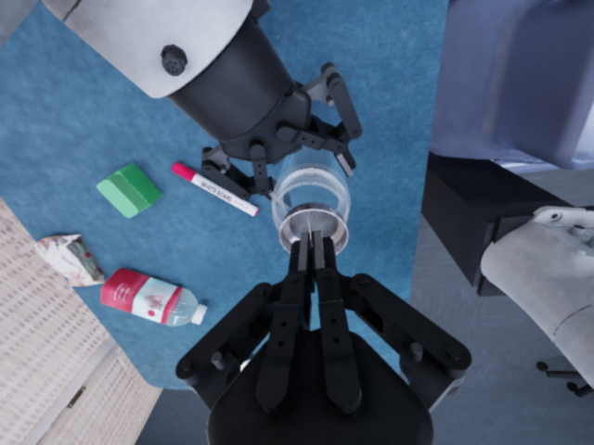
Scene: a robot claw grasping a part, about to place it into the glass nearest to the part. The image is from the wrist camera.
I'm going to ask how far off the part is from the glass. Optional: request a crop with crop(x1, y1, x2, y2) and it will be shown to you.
crop(230, 150, 380, 300)
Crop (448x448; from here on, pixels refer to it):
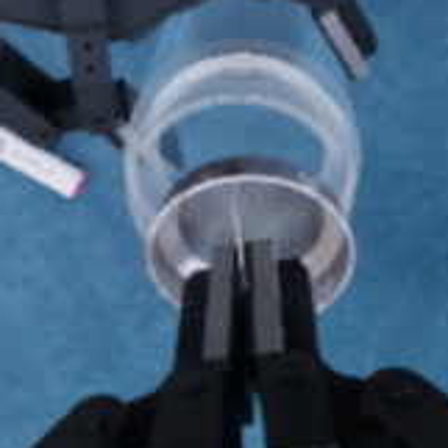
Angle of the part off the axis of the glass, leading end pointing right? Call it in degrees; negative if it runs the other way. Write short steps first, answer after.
Leading end at (249, 222)
10 mm back along its center line: (249, 247)
If it were straight, that would be at (248, 243)
The difference has a component of 0.9 px right
At about 4.05 px/mm, that's 0.9 / 4.05 = 0.2 mm
Its back end leans asin(0.2 / 10) = 1° that way, so its leading end points left
Final answer: -1
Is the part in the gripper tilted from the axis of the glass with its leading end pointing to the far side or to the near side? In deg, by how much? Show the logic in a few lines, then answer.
Leading end at (249, 222)
10 mm back along its center line: (249, 247)
If it were straight, that would be at (248, 243)
The difference has a component of 4.5 px to the far side
At about 3.36 px/mm, that's 4.5 / 3.36 = 1.3 mm
Its back end leans asin(1.3 / 10) = 7° that way, so its leading end points to the near side
Final answer: near side, 7 deg
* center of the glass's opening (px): (238, 198)
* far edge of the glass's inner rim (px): (234, 280)
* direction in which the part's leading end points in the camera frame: [0.06, -0.63, 0.78]
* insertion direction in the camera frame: [0.08, -0.52, 0.85]
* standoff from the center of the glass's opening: 12.4 mm
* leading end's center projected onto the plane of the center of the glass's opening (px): (250, 198)
